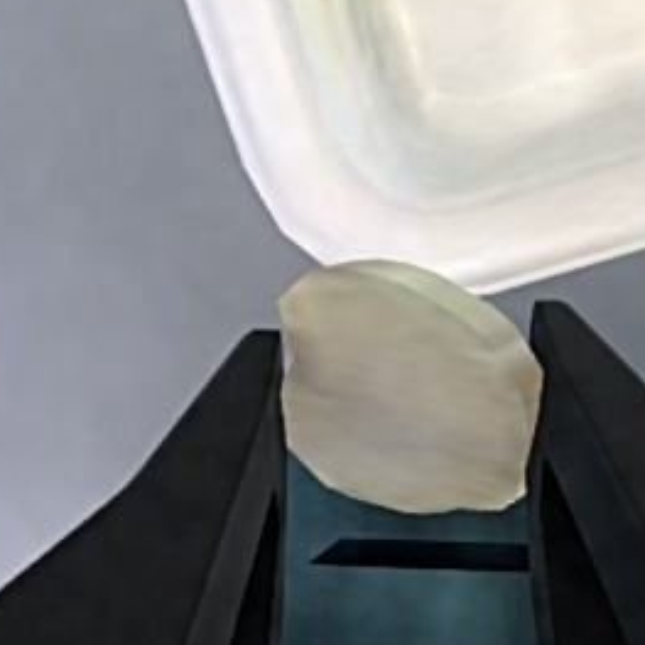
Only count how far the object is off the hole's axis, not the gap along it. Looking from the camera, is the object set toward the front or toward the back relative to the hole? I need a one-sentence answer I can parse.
It is set toward the back.
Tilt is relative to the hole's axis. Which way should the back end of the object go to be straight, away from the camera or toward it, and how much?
Away from the camera, 22 degrees.
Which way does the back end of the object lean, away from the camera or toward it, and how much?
Toward the camera, 22 degrees.
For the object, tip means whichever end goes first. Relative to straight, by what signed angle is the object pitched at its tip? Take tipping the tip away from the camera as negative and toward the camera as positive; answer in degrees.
-22°
